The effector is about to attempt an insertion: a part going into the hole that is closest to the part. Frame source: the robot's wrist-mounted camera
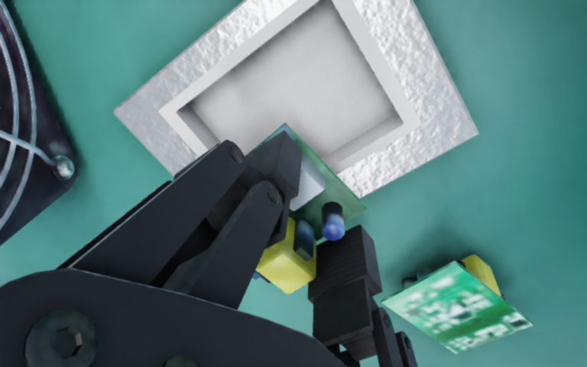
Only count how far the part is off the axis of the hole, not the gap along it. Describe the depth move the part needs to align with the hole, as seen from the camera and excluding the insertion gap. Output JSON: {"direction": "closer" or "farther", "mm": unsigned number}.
{"direction": "closer", "mm": 28.4}

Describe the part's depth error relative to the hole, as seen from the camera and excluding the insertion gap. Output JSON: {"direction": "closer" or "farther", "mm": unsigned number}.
{"direction": "farther", "mm": 28.4}

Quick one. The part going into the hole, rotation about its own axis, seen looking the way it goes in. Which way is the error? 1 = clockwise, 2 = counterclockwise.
2

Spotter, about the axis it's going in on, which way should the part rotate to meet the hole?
Clockwise

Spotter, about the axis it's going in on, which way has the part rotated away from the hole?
Counterclockwise

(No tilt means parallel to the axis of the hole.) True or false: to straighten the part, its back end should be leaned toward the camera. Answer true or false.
true

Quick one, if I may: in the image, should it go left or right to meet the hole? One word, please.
right
